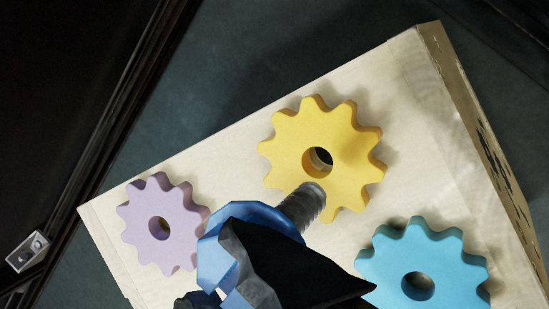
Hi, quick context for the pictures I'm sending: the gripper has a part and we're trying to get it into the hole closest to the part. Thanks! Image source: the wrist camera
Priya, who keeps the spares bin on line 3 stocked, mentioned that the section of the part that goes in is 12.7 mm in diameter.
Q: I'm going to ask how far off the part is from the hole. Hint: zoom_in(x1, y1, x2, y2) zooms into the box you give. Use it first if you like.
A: zoom_in(250, 140, 370, 260)
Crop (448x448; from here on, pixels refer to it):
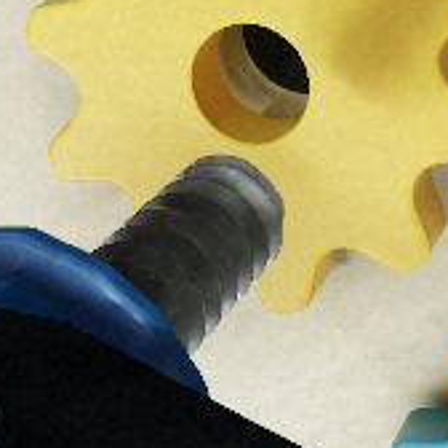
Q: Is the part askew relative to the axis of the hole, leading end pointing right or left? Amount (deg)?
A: 3 degrees right
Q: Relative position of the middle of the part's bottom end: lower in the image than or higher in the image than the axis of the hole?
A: lower
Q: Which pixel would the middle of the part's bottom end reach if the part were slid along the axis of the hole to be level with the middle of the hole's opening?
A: (284, 146)
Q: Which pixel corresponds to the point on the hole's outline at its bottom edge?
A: (247, 142)
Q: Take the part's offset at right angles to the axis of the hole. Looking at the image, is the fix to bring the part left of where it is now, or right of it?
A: The fix is to bring it left.
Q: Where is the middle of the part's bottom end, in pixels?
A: (233, 201)
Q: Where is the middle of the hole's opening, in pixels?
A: (249, 83)
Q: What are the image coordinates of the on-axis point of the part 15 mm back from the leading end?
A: (175, 259)
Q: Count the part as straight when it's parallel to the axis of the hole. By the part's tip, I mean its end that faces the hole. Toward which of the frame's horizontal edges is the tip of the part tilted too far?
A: Toward the top edge
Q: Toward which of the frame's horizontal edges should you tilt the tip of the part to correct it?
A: Toward the bottom edge
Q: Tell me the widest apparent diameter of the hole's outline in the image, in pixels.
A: 124
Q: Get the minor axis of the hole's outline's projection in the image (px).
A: 112
